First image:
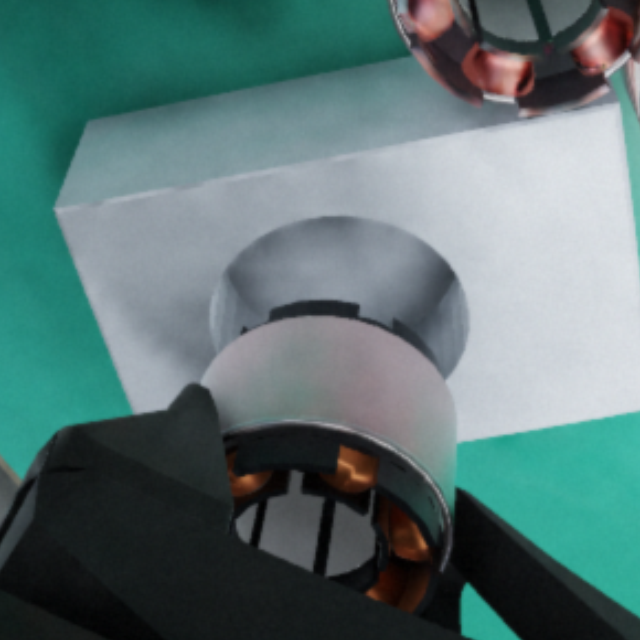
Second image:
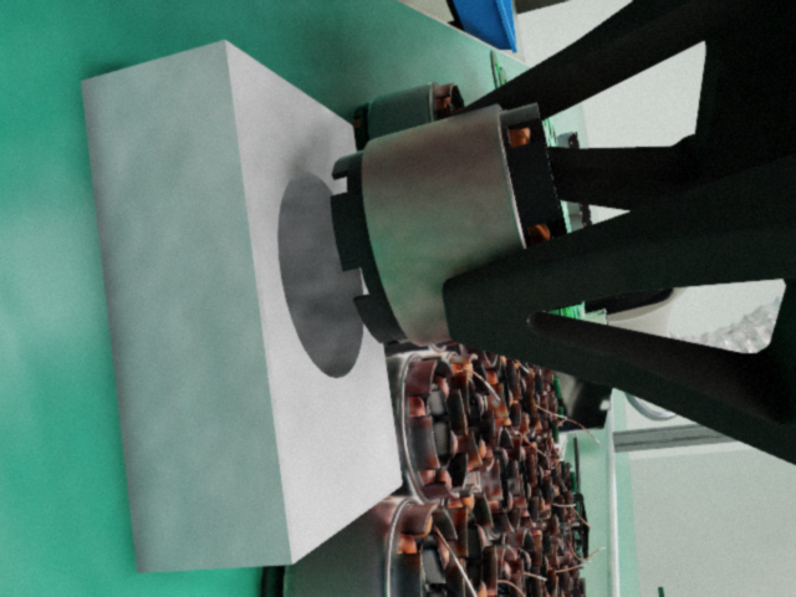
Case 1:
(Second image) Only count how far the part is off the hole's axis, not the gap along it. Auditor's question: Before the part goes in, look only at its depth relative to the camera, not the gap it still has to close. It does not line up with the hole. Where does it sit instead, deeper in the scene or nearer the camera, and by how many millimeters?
Nearer the camera, 5.2 mm
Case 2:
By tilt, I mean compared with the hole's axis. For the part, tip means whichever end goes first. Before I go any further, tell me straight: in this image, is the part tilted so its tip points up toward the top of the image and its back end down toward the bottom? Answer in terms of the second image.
No
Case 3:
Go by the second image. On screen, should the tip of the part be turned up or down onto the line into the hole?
up
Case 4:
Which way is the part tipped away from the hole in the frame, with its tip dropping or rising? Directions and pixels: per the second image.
dropping
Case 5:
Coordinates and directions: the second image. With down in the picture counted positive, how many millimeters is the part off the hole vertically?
-3.4 mm
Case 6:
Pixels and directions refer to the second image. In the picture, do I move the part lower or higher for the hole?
Move it lower in the picture.
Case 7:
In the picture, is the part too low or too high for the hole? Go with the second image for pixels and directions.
It's too high in the picture.
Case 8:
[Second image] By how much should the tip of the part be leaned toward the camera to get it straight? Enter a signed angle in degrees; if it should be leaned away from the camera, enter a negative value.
-3.1°
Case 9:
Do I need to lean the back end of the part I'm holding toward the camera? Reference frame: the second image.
Yes.
